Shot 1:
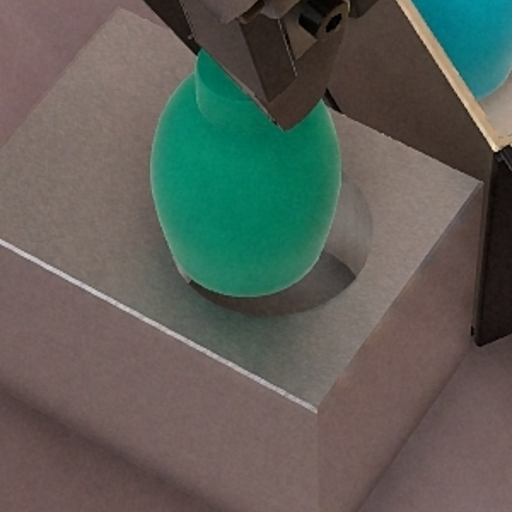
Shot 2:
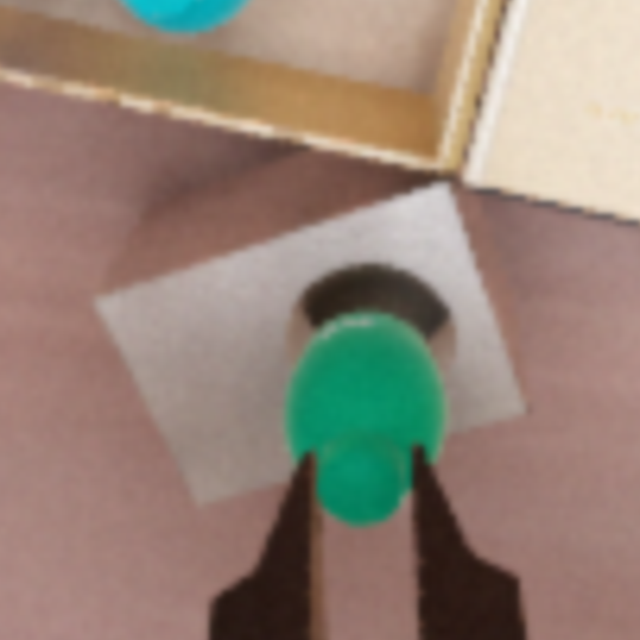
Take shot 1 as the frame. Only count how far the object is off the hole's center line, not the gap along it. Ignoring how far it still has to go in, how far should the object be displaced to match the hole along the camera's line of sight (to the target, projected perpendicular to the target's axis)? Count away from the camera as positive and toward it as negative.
+2.1 mm
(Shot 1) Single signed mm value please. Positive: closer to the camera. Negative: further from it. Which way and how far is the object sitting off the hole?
2.1
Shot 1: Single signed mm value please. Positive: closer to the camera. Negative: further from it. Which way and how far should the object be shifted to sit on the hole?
-2.1
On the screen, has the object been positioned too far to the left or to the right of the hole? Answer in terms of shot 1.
It has been positioned too far to the left.
